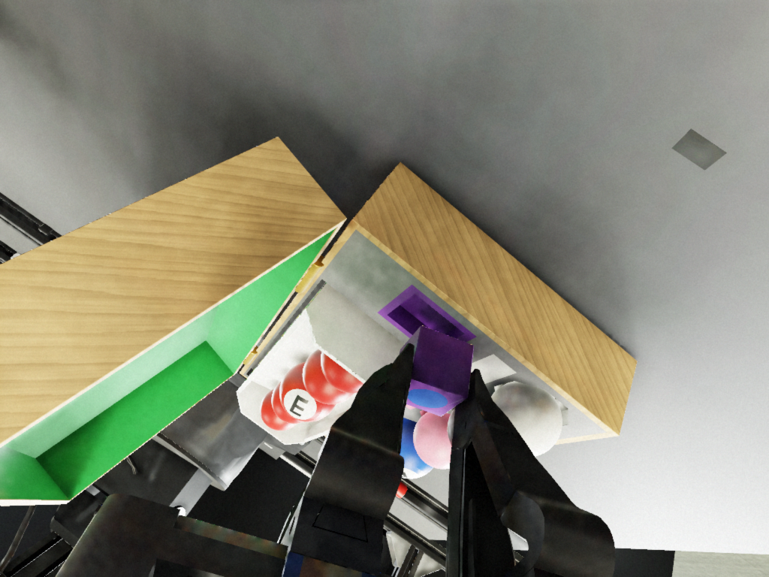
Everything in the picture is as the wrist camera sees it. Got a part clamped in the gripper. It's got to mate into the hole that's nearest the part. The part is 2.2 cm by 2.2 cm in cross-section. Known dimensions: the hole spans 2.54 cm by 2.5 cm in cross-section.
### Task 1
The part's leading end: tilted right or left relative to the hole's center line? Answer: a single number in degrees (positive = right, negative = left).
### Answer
-16

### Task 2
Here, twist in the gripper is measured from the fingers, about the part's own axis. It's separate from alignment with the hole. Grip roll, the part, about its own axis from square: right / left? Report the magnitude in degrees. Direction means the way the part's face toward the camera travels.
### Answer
2° right

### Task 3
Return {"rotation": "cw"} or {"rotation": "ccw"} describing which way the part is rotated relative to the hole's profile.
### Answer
{"rotation": "ccw"}

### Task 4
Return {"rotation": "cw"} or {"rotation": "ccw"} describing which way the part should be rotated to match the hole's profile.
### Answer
{"rotation": "cw"}

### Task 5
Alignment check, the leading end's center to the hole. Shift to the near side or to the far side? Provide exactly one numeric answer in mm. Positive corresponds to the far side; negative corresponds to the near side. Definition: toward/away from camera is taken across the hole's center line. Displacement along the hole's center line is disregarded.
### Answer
2

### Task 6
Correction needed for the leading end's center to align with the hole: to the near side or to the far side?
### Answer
far side

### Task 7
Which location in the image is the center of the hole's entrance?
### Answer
[424, 324]

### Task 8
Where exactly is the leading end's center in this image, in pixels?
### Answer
[436, 346]

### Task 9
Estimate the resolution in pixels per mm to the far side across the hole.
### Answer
1.3

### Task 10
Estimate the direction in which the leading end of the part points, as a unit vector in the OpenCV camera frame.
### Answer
[0.21, -0.78, 0.59]

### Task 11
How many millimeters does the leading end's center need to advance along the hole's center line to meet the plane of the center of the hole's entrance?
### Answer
8 mm

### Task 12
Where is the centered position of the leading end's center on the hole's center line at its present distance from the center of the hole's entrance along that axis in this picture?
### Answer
[415, 338]

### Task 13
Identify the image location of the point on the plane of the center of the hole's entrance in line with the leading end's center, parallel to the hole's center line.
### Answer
[444, 332]
